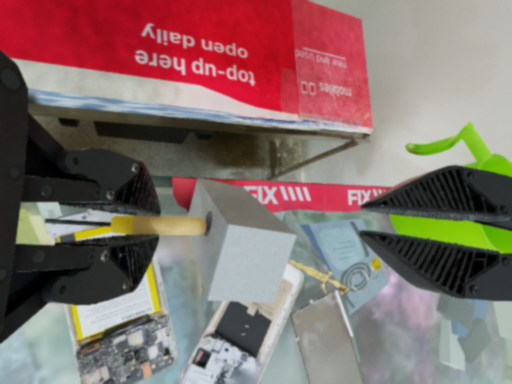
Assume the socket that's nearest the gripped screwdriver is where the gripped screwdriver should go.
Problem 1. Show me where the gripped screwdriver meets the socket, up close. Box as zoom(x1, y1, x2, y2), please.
zoom(120, 180, 220, 280)
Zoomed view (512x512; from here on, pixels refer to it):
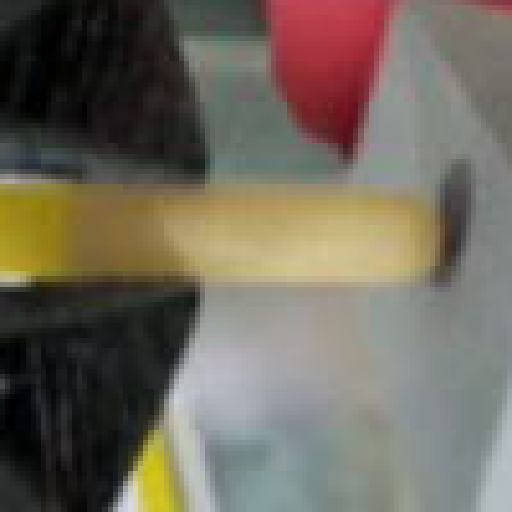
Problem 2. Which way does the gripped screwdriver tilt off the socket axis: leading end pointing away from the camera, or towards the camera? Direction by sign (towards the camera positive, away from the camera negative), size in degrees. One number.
-3
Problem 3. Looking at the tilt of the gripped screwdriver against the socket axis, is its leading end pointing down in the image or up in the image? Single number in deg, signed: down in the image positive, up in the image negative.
-7
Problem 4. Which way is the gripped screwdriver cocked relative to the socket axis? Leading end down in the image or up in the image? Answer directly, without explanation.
up
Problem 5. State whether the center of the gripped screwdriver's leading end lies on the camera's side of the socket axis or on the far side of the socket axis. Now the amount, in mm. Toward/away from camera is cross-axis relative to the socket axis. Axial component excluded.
Hard to tell from this view: somewhere between 1 mm to the camera's side and 11 mm to the far side. I'd look again from closer, or from another side.
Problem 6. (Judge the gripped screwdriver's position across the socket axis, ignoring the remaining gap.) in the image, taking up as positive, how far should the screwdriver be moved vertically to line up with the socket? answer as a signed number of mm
+2 mm
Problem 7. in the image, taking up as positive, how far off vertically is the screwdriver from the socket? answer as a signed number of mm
-2 mm
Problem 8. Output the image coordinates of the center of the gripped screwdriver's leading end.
[431, 236]
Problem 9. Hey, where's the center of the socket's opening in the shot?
[450, 223]
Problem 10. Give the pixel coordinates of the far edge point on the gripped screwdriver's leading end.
[419, 234]
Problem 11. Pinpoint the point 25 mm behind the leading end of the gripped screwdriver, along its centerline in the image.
[255, 233]
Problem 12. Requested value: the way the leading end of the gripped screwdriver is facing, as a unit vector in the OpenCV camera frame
[0.88, 0.07, 0.47]
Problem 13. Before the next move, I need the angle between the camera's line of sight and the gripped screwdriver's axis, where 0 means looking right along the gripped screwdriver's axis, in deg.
72
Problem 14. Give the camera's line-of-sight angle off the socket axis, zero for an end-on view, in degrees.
75
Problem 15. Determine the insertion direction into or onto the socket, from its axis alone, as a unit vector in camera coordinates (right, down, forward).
[0.90, 0.19, 0.40]
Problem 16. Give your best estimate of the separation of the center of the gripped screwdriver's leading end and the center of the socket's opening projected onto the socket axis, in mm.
2
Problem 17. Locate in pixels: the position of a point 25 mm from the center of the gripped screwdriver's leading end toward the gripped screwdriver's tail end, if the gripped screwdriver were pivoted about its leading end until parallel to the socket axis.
[256, 211]
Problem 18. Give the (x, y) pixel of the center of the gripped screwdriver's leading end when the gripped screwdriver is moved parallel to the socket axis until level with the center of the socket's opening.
[444, 238]
